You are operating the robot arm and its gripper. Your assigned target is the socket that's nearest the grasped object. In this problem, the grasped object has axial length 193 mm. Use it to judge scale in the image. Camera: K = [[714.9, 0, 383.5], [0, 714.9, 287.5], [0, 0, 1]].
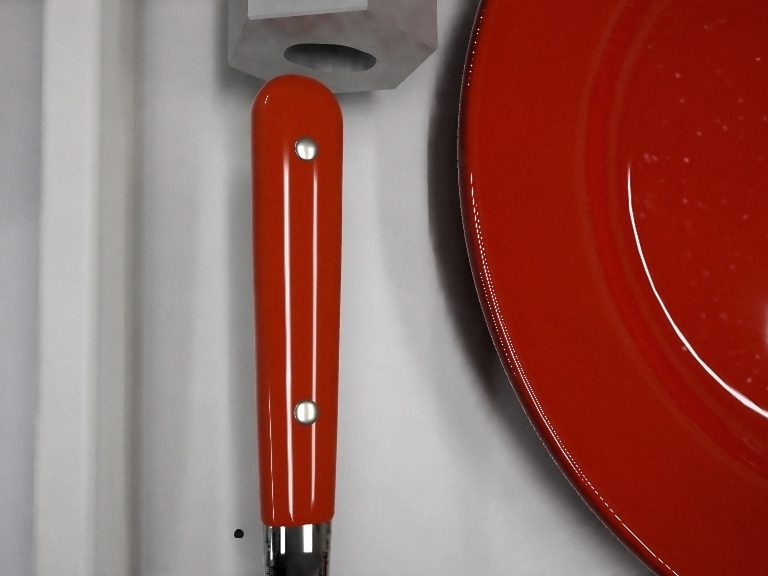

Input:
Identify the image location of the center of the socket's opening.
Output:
[330, 58]

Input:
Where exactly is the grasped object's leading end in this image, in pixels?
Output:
[297, 76]

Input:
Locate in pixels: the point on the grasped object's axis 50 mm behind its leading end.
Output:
[297, 322]

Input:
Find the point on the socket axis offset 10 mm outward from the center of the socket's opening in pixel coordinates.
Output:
[330, 103]

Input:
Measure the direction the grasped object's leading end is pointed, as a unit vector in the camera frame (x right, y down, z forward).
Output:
[-0.01, -0.99, 0.12]

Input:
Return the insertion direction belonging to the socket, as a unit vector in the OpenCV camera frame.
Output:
[-0.01, -0.99, 0.11]

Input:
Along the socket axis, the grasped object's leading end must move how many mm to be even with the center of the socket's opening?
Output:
7.3 mm

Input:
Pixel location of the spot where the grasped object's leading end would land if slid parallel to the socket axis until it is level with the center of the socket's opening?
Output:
[297, 41]

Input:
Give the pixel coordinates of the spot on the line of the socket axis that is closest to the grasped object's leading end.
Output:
[330, 91]

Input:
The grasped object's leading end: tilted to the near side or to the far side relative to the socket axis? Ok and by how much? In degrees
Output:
Far side, 1 degree

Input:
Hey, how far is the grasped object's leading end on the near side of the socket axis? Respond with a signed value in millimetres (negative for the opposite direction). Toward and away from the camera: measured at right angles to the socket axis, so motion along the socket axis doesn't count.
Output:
7.6

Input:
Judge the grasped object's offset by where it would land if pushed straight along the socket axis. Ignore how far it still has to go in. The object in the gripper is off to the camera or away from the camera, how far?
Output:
To the camera, 7.6 mm.

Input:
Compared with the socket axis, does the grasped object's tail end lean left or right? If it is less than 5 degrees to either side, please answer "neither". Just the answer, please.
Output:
neither
